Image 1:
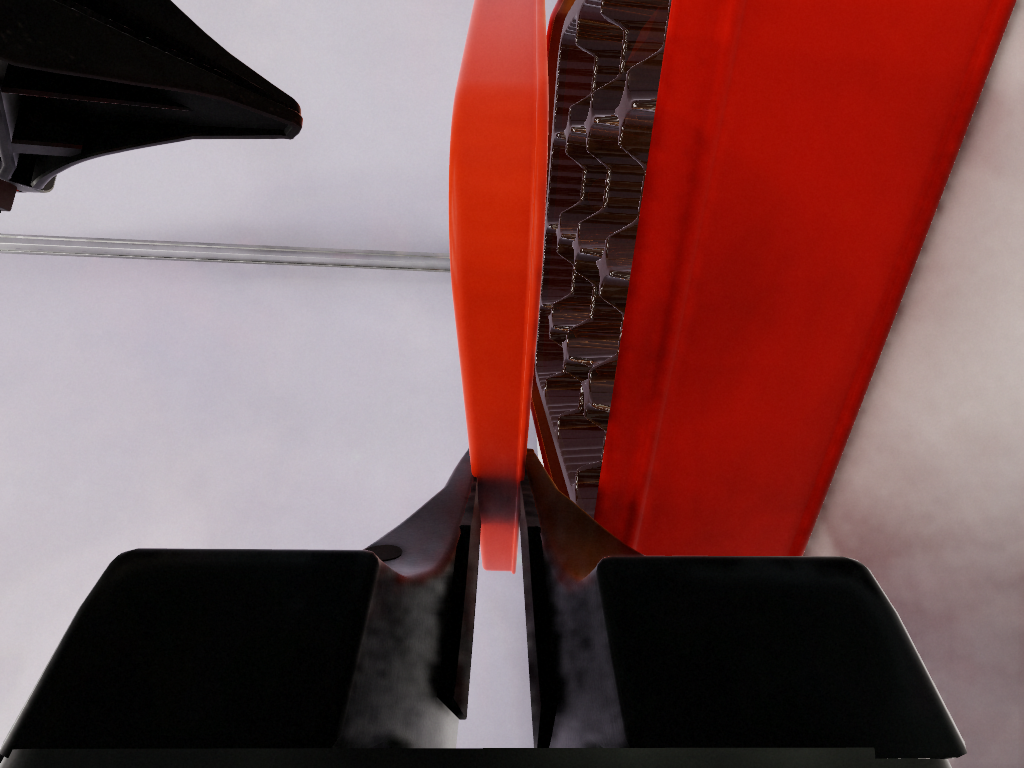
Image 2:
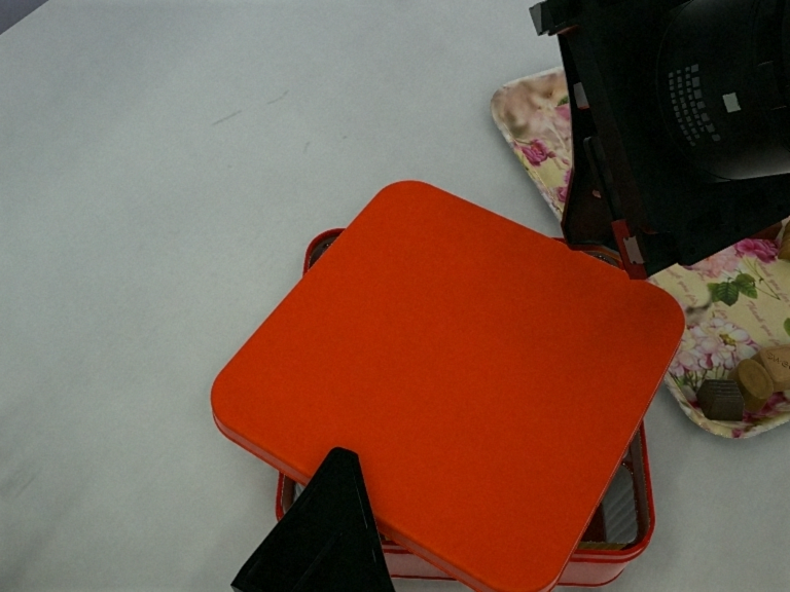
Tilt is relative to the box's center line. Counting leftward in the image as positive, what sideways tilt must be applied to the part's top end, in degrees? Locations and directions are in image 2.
-2°
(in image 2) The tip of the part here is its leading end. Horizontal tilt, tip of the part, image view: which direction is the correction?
Left
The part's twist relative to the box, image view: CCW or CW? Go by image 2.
CW
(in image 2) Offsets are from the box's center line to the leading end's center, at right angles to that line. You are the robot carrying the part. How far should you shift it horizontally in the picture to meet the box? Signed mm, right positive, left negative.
+7 mm
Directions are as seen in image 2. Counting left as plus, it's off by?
7 mm
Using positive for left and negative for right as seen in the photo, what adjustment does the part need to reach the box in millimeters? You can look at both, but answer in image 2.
-7 mm
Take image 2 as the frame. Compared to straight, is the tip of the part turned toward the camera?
Yes
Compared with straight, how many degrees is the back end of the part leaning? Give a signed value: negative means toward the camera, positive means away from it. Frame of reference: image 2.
+5°
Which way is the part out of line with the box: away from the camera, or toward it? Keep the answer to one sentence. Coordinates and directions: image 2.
It is out of line toward the camera.
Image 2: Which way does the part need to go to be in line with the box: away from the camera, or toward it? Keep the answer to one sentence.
It needs to go away from the camera.
